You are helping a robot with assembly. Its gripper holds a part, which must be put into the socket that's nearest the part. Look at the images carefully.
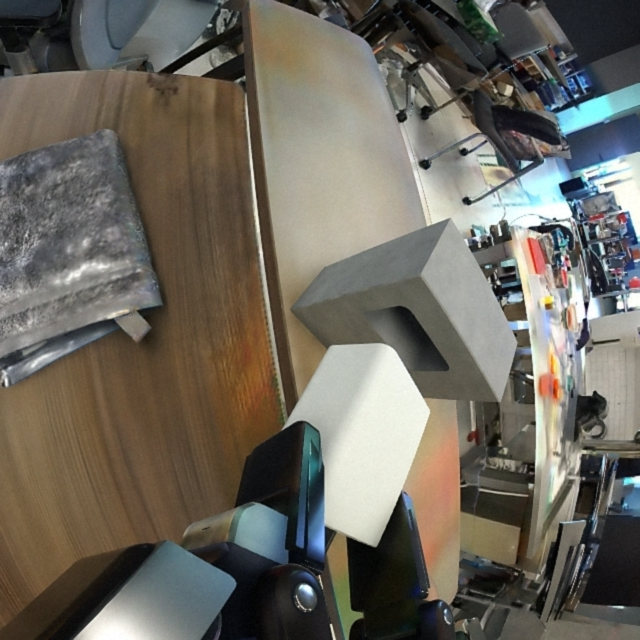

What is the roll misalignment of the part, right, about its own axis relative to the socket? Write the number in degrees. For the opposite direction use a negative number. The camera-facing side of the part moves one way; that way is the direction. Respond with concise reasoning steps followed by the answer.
Across its leading end, its midline runs from x=354, y=379 to x=415, y=382
Matched to the socket, that would run from x=357, y=383 to x=413, y=378
So it's rolled about 10° right
Final answer: 10

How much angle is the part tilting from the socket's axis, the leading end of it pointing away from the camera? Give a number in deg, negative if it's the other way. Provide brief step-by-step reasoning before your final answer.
If it were straight, the part would be seen about 66° from end-on
It's seen about 62° from end-on
Its back end leans 66 - 62 = 4° closer to the camera, so its leading end points farther from the camera
Final answer: 4

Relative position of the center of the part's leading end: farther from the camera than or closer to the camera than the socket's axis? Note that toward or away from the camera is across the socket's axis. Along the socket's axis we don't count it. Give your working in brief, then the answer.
Leading end at x=383, y=381, socket at x=407, y=342
Gap along the axis ≈ 30.3 mm
Pushed straight in, it lands at x=419, y=314
Its miss has a component of 30.4 px closer to the camera
Scale that way ≈ 1.44 px/mm
Offset = 30.4 / 1.44 = 21.1 mm
Final answer: Closer

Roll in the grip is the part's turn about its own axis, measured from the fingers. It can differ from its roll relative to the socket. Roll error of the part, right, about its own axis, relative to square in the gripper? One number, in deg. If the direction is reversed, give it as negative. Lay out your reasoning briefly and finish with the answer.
Across its leading end, its midline runs from x=354, y=379 to x=415, y=382
Square in the fingers, that would run from x=357, y=383 to x=412, y=378
So it's rolled about 10° right
Final answer: 10

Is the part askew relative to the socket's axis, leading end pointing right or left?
Left

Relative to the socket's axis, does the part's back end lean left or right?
Right

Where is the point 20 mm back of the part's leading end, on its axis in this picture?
x=358, y=435

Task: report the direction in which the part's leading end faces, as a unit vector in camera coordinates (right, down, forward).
[0.44, -0.72, 0.54]

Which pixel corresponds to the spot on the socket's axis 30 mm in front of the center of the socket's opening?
x=375, y=401

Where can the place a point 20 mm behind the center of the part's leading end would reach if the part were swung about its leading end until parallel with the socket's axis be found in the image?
x=352, y=434
